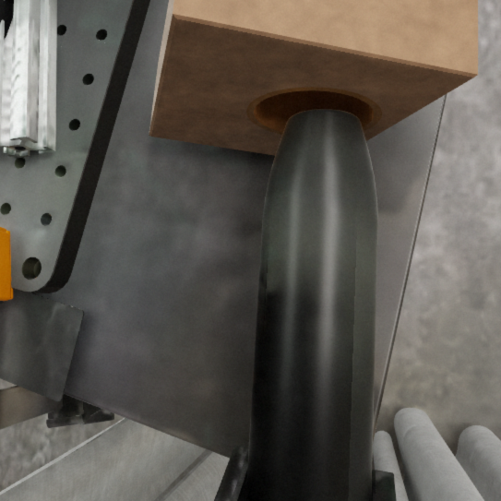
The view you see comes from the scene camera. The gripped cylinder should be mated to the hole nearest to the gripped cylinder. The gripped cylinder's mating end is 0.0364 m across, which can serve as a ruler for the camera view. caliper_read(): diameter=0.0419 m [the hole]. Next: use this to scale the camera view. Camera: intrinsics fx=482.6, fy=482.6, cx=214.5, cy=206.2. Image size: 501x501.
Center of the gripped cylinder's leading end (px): (323, 118)
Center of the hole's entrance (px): (312, 115)
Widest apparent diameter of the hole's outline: 120 px
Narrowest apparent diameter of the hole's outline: 45 px
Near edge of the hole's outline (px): (313, 90)
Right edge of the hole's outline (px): (373, 117)
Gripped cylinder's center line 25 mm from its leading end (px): (320, 188)
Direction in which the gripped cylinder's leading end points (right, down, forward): [0.07, -0.99, 0.11]
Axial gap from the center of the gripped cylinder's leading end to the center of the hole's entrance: 1 mm
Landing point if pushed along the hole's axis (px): (323, 115)
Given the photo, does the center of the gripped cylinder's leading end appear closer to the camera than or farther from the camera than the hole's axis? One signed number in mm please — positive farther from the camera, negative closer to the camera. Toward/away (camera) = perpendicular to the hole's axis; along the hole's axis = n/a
-1
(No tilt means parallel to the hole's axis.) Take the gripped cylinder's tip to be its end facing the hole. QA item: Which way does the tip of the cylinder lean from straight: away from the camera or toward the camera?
The tip leans 4° toward the camera.
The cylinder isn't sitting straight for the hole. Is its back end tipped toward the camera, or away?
Away
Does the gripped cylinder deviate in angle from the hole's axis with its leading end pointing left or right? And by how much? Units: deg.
1° left
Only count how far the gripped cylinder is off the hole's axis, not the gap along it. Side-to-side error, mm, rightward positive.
4 mm
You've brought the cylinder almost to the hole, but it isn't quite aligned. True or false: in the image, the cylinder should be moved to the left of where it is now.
True
